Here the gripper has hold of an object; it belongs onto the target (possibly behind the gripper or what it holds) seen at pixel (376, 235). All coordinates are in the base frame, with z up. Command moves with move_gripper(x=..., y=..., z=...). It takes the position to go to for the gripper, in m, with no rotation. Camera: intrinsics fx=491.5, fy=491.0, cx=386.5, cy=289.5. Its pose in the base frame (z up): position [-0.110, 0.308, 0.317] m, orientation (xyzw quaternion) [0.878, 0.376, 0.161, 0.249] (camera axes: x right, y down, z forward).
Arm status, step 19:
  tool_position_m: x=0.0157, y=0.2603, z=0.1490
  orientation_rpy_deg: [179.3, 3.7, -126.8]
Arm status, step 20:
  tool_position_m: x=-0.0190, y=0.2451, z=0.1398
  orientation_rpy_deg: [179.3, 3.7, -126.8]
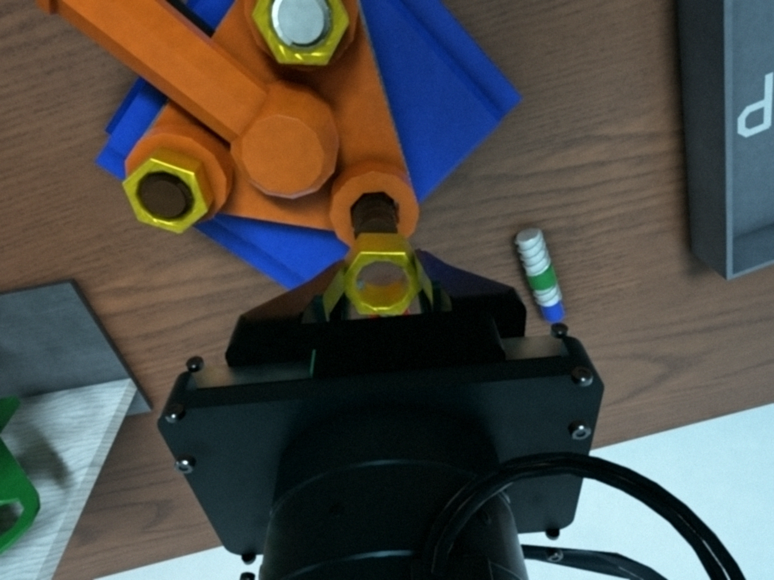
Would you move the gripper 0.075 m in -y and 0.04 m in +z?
move_gripper(x=-0.0190, y=0.1701, z=0.1798)

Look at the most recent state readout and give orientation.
[179.3, 3.7, -126.8]

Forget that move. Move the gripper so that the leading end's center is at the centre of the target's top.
move_gripper(x=-0.0216, y=0.2471, z=0.1197)

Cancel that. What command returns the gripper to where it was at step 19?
move_gripper(x=0.0157, y=0.2603, z=0.1490)
